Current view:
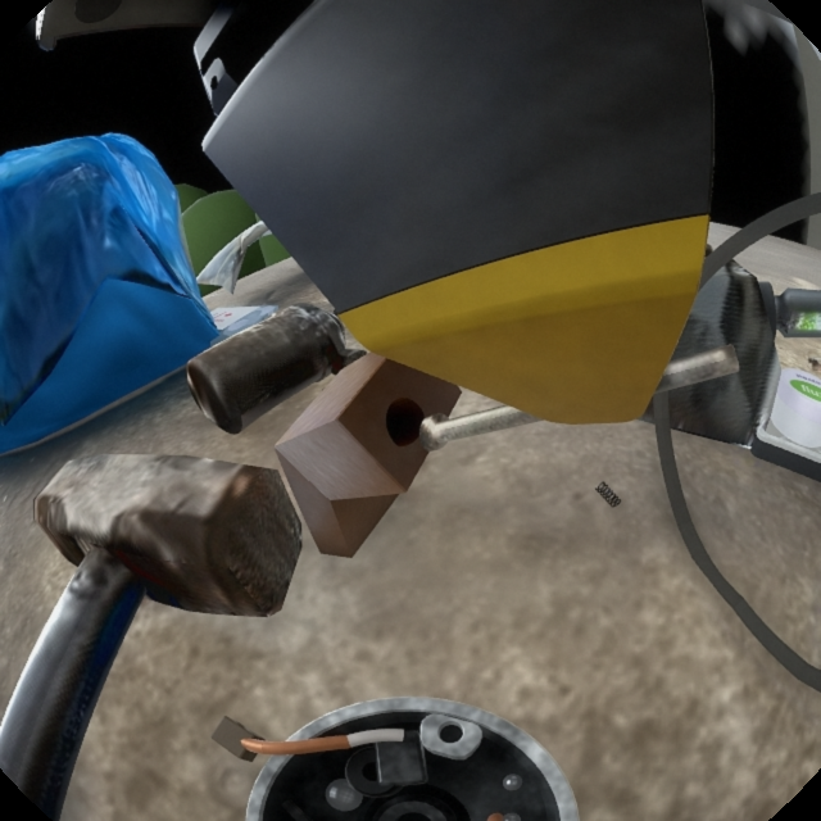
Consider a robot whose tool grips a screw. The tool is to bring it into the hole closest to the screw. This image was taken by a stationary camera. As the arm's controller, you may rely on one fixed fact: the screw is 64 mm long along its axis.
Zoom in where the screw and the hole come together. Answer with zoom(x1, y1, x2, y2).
zoom(350, 340, 550, 540)
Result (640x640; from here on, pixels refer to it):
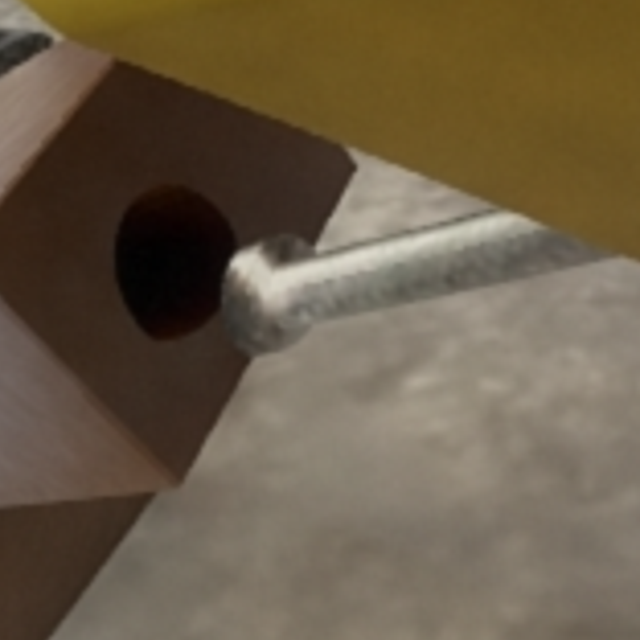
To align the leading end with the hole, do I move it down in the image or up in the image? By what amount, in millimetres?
Up, 4 mm
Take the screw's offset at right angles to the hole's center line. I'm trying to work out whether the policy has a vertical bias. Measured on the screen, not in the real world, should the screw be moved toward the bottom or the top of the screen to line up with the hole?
Top
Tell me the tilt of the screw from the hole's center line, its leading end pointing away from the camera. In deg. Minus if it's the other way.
0.5
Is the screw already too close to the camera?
No
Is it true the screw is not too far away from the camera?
No
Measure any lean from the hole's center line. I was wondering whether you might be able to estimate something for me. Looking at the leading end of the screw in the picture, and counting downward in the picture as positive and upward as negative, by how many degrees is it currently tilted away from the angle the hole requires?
-2.0°
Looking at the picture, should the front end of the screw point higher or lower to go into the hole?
lower
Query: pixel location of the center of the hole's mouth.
(174, 258)
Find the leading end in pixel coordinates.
(257, 296)
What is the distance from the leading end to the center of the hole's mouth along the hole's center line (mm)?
3 mm
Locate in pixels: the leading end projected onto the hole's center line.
(204, 248)
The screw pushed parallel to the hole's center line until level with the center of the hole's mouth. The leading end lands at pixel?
(226, 304)
